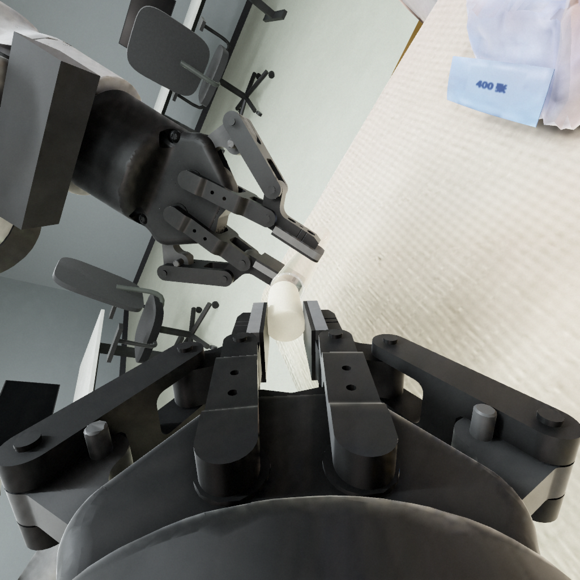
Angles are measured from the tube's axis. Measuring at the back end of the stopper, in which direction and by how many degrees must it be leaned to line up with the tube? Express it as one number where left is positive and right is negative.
+13°
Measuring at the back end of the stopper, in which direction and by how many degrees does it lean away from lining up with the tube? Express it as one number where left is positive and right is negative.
-13°
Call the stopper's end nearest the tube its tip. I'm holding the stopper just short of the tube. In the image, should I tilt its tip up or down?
Down
